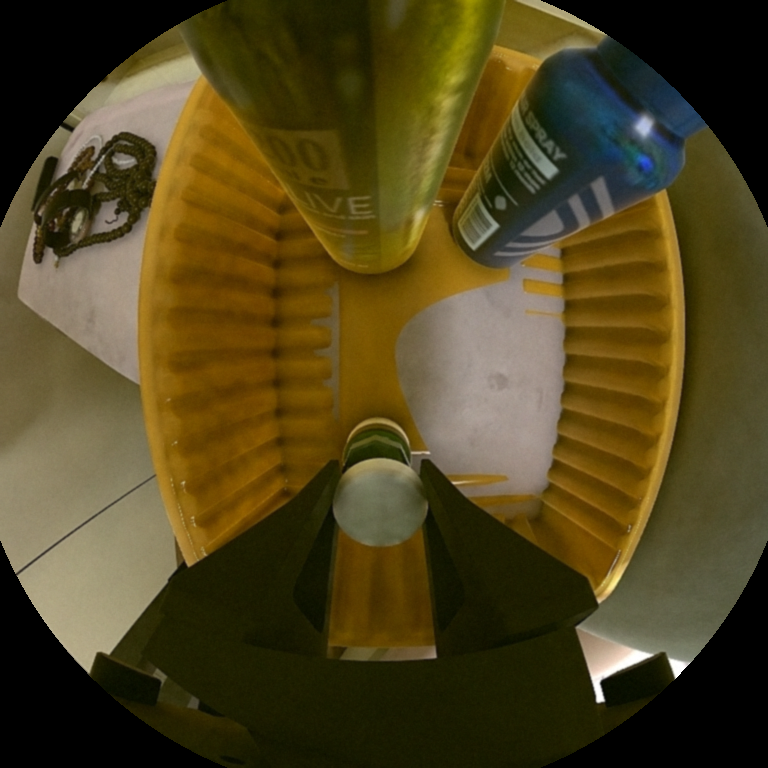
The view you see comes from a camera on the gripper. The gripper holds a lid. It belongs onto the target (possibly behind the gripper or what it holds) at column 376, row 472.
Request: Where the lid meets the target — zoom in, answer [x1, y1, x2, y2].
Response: [320, 380, 500, 560]
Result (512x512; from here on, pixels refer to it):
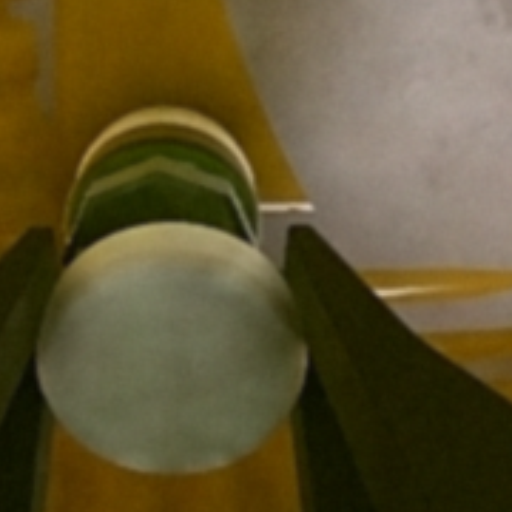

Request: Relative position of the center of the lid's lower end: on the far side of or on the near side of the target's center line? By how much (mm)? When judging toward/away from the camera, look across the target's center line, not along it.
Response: 5 mm to the far side

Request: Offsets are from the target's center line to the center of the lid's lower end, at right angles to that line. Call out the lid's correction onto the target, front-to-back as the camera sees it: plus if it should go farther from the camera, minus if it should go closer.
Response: -5 mm

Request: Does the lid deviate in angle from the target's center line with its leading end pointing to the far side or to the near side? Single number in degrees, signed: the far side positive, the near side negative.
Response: 0.2

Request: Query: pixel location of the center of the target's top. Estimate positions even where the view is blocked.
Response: [160, 262]

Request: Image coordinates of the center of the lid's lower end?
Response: [171, 337]

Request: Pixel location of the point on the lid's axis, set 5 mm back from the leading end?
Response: [171, 357]

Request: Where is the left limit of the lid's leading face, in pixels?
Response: [44, 330]

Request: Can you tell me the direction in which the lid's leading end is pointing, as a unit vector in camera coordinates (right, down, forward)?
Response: [0.00, -0.13, 0.99]

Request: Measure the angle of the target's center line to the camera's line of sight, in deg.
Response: 25.3

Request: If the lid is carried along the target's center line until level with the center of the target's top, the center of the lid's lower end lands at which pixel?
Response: [172, 297]
